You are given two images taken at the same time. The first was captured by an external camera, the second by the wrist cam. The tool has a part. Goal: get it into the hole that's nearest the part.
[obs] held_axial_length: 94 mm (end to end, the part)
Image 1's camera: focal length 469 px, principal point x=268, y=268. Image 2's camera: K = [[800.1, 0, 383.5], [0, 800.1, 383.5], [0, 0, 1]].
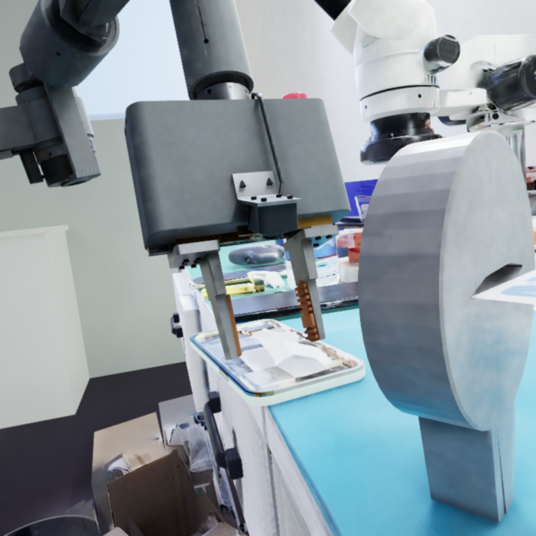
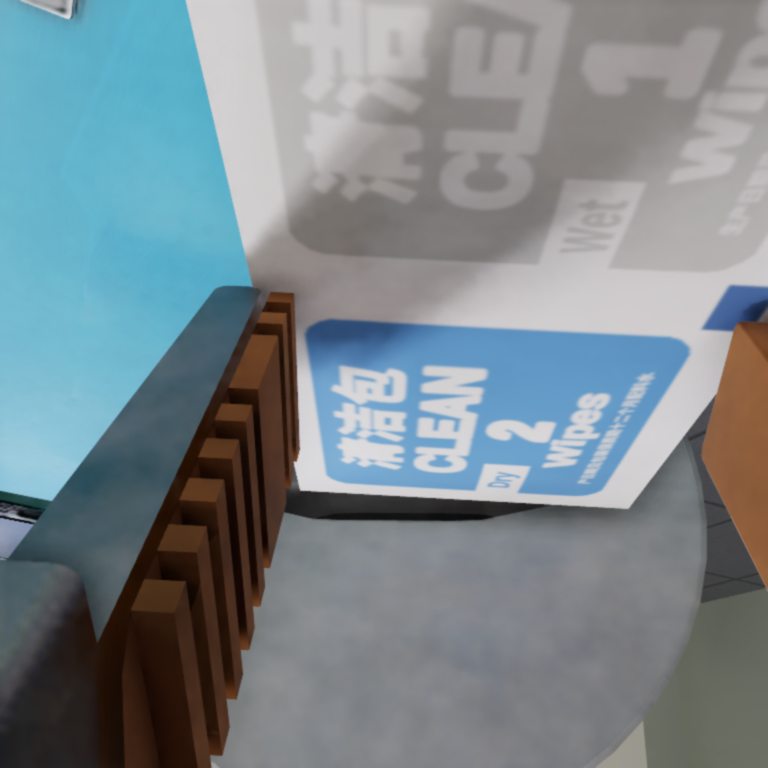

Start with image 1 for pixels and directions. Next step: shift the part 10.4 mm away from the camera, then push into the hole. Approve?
Not yet. Tilt the part's back end 3° up in the image and 8° away from the camera, pivoting on its leading end. Then make that move, and slide it straight in.
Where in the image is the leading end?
x=511, y=279
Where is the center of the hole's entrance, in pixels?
x=499, y=280
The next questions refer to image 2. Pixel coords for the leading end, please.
x=463, y=498
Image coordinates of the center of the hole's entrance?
x=395, y=498
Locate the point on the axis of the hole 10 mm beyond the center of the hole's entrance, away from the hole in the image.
x=386, y=472
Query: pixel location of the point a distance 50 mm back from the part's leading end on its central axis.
x=518, y=277
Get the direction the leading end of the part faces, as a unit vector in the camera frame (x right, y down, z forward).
[0.00, 0.49, 0.87]
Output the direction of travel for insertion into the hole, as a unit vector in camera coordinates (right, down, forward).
[0.14, 0.47, 0.87]
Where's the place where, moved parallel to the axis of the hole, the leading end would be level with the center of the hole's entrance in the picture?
x=465, y=513
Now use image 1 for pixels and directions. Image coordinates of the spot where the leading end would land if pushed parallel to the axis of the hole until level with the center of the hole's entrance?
x=488, y=279
